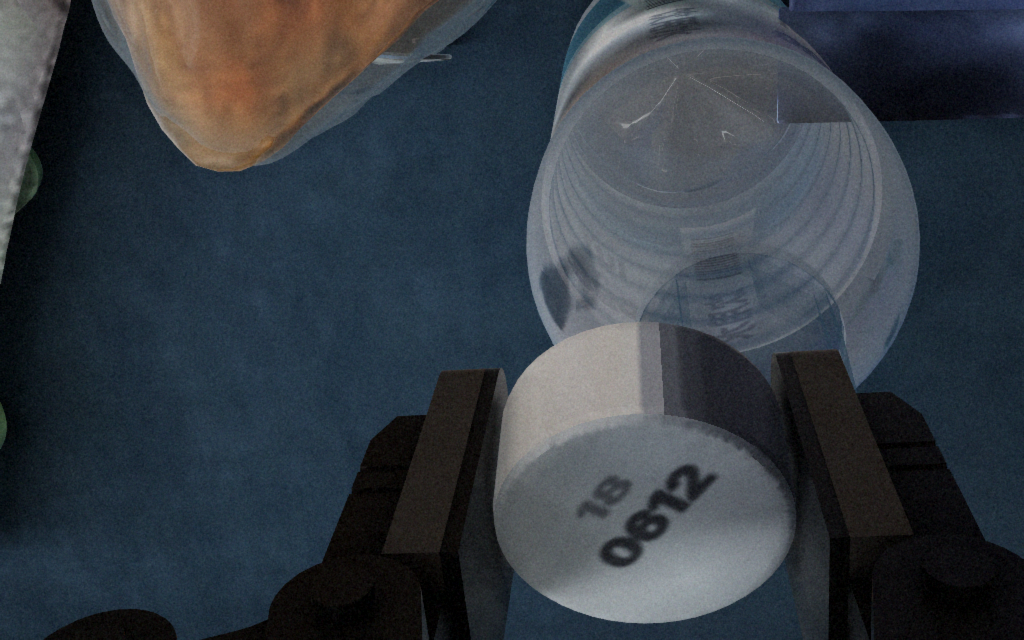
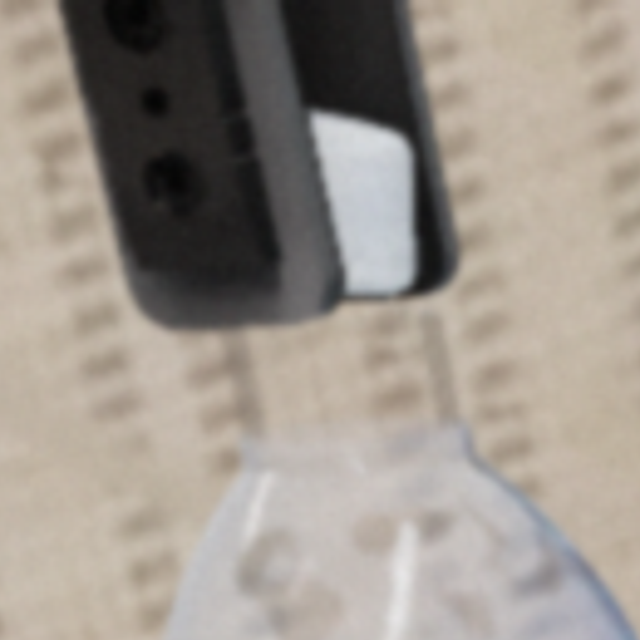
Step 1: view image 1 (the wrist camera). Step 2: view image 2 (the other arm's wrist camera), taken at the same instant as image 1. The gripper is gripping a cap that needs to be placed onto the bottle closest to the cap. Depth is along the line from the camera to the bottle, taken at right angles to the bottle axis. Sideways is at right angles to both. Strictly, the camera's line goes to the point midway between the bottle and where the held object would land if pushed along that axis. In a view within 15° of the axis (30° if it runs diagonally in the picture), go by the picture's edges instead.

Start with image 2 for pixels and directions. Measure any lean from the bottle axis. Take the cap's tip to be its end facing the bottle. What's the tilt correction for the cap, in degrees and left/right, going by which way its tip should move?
10° right
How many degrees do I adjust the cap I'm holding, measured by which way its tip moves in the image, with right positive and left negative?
10°
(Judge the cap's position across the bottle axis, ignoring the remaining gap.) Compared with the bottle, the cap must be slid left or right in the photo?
Right
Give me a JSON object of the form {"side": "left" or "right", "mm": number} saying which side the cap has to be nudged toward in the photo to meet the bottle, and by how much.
{"side": "right", "mm": 5.4}
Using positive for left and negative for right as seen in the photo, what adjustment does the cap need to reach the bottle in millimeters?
-5.4 mm
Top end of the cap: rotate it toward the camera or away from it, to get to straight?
Away
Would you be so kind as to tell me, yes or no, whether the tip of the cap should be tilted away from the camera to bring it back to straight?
No
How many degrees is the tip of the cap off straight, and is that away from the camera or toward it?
4°, away from the camera
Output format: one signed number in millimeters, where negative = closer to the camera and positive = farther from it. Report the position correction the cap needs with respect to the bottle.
11.4
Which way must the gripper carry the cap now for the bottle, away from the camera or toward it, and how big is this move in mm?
Away from the camera, 11.4 mm.
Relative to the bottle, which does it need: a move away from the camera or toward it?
away
